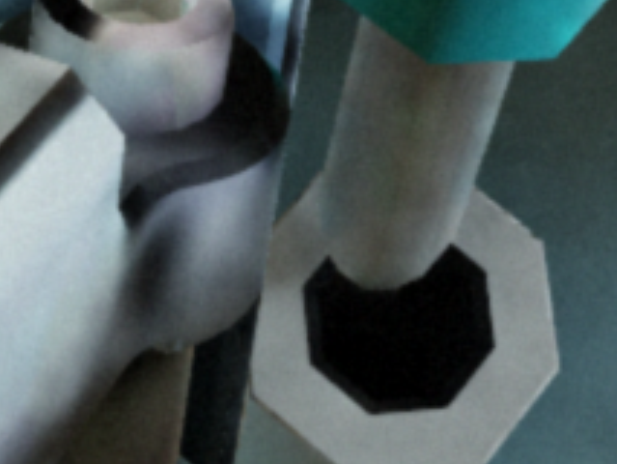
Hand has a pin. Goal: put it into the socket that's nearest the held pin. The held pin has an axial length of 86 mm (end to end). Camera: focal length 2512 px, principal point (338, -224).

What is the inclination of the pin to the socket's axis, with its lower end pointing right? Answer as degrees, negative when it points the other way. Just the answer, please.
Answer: -3

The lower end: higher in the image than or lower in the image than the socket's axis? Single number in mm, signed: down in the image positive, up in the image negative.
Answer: -3

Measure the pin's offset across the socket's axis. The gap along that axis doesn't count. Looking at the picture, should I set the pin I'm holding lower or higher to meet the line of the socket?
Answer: lower

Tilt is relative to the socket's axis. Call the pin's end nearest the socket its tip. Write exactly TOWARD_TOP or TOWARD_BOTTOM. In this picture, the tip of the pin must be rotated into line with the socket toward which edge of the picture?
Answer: TOWARD_TOP

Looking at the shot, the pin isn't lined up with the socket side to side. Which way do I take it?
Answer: Right

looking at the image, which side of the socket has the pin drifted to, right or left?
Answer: left
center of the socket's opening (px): (398, 316)
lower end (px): (374, 256)
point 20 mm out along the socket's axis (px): (426, 252)
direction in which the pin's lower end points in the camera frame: [-0.12, 0.60, 0.79]

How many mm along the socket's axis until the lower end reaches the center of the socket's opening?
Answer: Can't tell exactly from nearly end-on: about 0 to 18 mm. A look from the side would help.
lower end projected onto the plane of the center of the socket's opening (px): (369, 269)
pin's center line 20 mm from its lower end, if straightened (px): (399, 183)
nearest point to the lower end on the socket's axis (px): (403, 305)
